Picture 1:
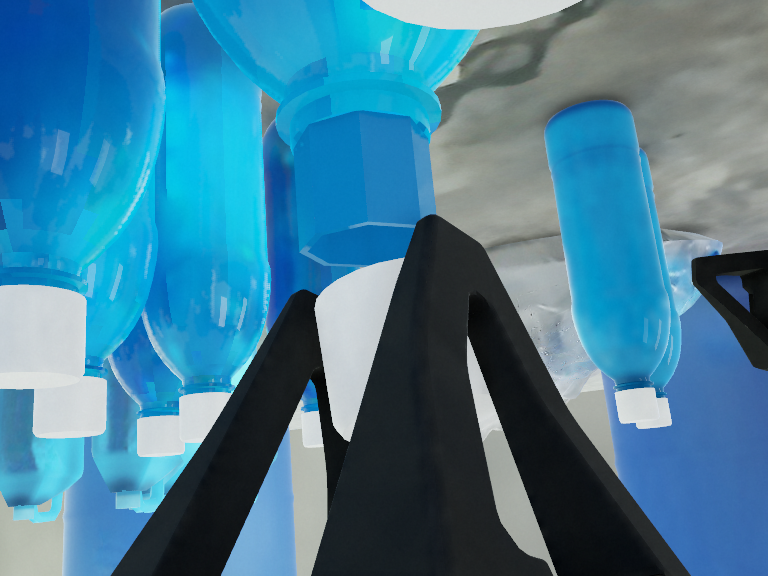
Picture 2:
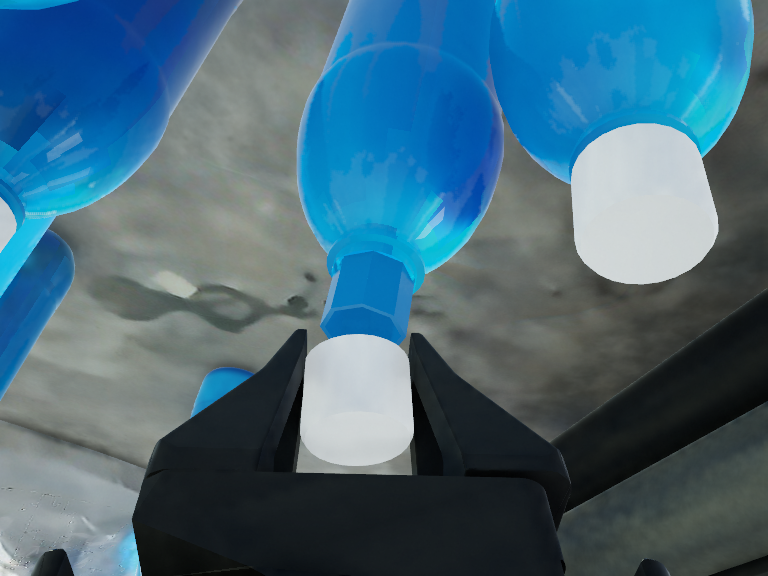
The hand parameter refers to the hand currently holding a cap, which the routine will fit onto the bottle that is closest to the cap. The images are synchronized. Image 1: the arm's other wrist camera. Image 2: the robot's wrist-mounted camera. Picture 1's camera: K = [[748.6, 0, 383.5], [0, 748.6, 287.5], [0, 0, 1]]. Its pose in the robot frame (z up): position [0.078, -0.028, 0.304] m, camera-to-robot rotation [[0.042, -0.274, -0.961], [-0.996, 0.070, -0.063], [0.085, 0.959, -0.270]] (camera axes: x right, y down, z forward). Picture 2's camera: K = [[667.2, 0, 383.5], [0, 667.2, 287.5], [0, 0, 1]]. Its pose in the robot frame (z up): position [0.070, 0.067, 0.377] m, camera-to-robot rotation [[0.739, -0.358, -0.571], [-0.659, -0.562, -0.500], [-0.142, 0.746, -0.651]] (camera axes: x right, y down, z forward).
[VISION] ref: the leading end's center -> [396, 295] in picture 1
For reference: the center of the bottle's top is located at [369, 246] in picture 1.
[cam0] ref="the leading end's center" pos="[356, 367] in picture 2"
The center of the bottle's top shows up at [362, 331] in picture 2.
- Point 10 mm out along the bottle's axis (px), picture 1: [373, 299]
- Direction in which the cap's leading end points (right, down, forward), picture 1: [-0.18, -0.90, 0.41]
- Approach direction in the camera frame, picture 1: [-0.08, -0.96, 0.27]
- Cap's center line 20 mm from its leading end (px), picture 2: [357, 427]
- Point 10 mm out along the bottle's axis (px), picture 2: [356, 359]
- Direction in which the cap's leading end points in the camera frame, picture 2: [-0.03, -0.73, 0.68]
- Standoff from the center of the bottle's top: 8.3 mm
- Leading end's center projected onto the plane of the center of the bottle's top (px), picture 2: [361, 344]
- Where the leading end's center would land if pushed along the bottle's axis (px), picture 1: [392, 253]

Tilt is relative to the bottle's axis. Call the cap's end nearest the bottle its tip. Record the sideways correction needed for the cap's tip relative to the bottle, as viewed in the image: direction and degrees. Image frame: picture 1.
Right, 6°

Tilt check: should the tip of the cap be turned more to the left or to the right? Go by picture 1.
right

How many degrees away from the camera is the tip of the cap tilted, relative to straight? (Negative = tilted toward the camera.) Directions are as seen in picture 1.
8°

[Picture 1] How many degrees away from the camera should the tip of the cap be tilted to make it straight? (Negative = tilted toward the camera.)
-8°

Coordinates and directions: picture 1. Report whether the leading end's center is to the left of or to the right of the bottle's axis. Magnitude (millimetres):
Right, 4.2 mm

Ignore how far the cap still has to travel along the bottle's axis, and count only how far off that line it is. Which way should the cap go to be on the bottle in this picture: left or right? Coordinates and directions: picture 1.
left

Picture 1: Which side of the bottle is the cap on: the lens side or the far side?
the far side

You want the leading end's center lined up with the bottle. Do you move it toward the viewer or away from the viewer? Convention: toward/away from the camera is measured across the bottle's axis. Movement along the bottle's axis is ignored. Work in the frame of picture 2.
Toward
